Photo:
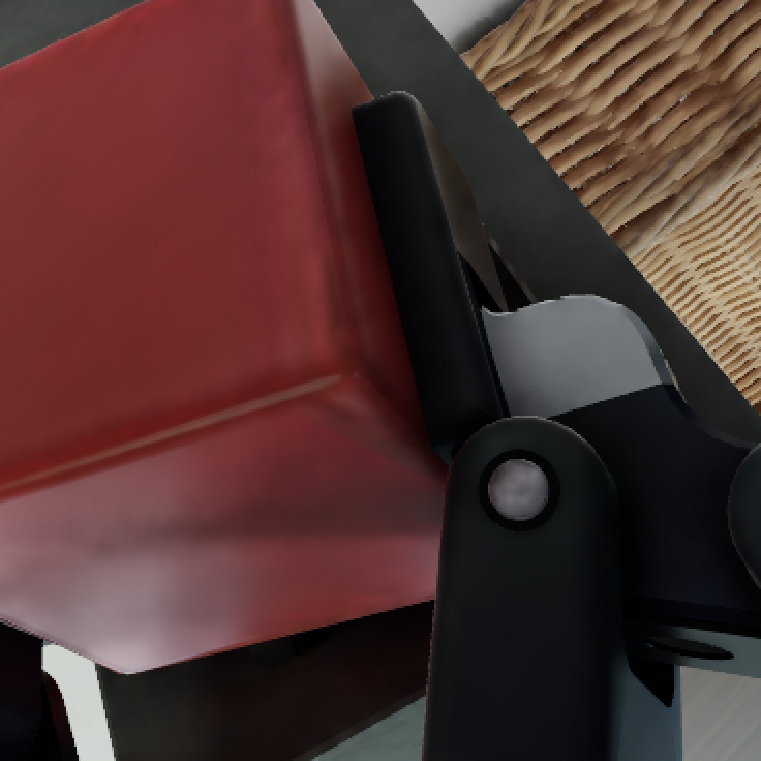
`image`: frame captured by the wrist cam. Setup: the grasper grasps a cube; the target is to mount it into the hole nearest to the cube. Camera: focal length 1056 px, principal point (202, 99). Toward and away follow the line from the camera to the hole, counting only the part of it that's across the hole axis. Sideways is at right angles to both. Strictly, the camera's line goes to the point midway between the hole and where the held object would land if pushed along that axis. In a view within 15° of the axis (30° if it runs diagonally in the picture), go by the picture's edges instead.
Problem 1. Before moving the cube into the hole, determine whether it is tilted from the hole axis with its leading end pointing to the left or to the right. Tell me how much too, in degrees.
0°
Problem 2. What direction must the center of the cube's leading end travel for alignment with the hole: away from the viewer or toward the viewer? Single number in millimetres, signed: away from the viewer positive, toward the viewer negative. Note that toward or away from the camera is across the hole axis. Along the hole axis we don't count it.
0.5
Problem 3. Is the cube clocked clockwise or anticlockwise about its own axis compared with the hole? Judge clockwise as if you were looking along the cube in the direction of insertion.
Clockwise
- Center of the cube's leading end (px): (290, 416)
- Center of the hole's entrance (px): (357, 386)
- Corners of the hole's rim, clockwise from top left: (147, 337), (434, 156), (647, 454), (258, 678)
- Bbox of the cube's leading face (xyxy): [117, 190, 545, 681]
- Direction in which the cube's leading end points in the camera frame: [0.47, 0.59, 0.65]
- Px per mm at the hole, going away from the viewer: 6.8
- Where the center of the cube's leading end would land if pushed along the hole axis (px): (313, 438)
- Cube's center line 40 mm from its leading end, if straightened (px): (119, 256)
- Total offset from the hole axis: 8.6 mm
